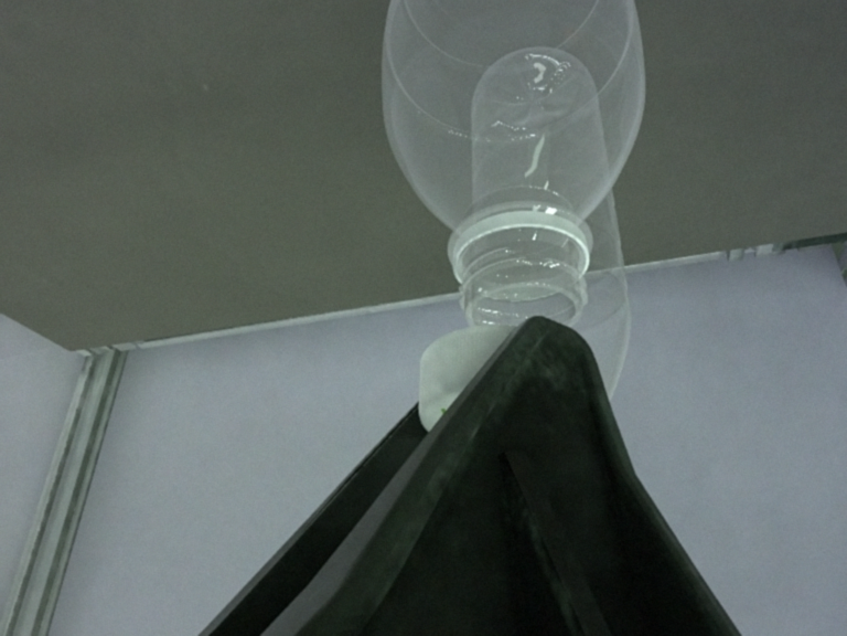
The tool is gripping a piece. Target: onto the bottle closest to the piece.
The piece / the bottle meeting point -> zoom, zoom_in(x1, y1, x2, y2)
zoom_in(350, 210, 700, 560)
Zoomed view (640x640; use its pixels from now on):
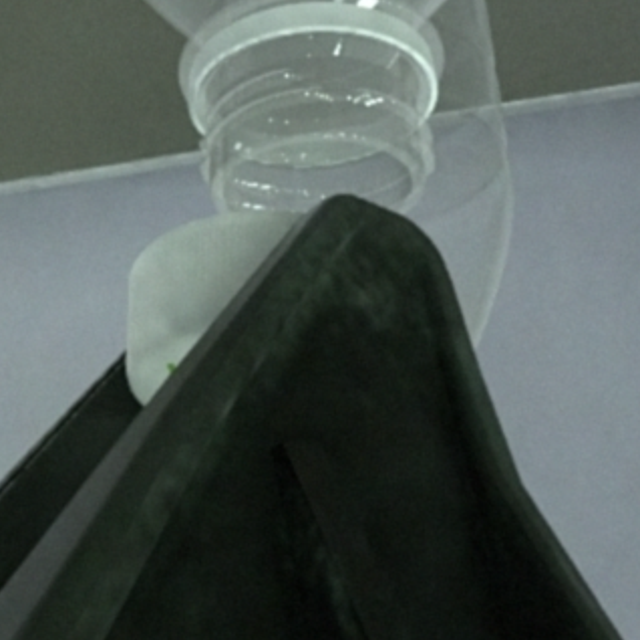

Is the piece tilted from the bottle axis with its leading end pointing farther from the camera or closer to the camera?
Farther

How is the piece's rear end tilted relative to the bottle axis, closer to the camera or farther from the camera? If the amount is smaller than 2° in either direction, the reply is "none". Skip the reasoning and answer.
Closer

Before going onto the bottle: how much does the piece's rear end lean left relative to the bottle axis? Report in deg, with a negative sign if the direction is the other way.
0.6
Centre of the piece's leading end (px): [265, 287]
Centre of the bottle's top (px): [316, 192]
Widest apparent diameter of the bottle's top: 217 px
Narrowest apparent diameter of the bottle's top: 106 px
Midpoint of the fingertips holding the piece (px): [191, 282]
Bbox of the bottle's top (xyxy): [210, 134, 426, 241]
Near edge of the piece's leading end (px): [258, 208]
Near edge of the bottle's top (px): [316, 133]
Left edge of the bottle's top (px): [209, 196]
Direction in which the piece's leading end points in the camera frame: [0.05, -0.81, 0.59]
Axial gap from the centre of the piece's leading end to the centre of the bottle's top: 12 mm
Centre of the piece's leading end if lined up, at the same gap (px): [322, 287]
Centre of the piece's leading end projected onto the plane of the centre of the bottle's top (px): [262, 192]
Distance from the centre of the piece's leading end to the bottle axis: 6 mm
